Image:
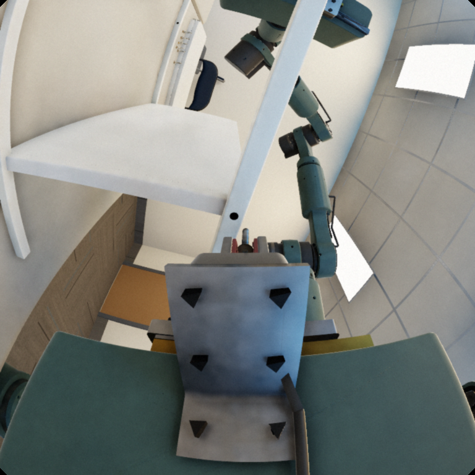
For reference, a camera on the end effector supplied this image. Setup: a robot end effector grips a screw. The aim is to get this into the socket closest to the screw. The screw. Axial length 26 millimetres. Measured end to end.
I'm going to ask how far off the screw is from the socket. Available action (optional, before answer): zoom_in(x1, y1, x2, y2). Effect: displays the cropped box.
zoom_in(190, 190, 290, 290)
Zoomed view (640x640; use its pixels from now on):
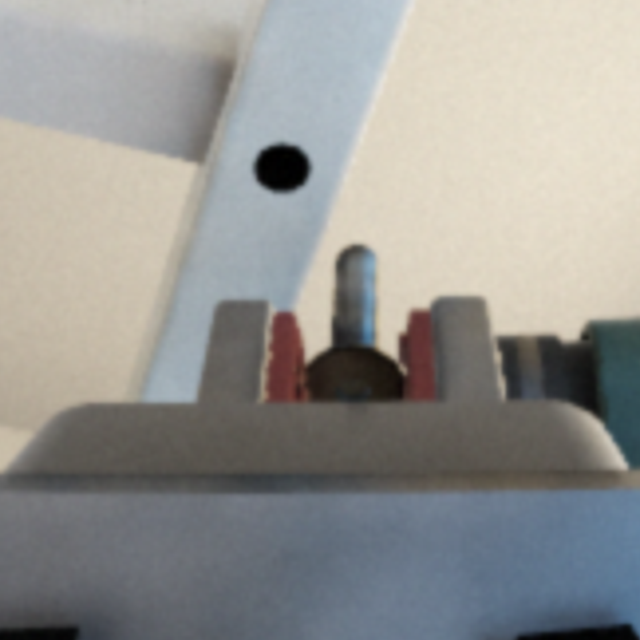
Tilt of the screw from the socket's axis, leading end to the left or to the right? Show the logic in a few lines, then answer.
Leading end at (357, 260)
20 mm back along its center line: (354, 359)
If it were straight, that would be at (366, 373)
The difference has a component of 12.2 px to the left
At about 10.06 px/mm, that's 12.2 / 10.06 = 1.2 mm
Its tail end leans asin(1.2 / 20) = 3° that way, so its leading end points to the right
=> right
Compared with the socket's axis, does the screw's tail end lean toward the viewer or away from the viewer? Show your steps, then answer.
Leading end at (357, 260)
20 mm back along its center line: (354, 359)
If it were straight, that would be at (366, 373)
The difference has a component of 14.1 px toward the viewer
At about 7.88 px/mm, that's 14.1 / 7.88 = 1.8 mm
Its tail end leans asin(1.8 / 20) = 5° that way, so its leading end points away from the viewer
=> toward
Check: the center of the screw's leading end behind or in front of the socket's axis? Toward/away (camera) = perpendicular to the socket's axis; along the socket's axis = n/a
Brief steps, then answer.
Leading end at (357, 260), socket at (282, 168)
Gap along the axis ≈ 6.9 mm
Pushed straight in, it lands at (354, 226)
Its miss has a component of 62.0 px away from the viewer
Scale that way ≈ 7.51 px/mm
Offset = 62.0 / 7.51 = 8.3 mm
=> behind
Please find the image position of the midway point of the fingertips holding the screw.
(353, 377)
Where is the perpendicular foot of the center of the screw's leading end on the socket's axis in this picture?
(282, 201)
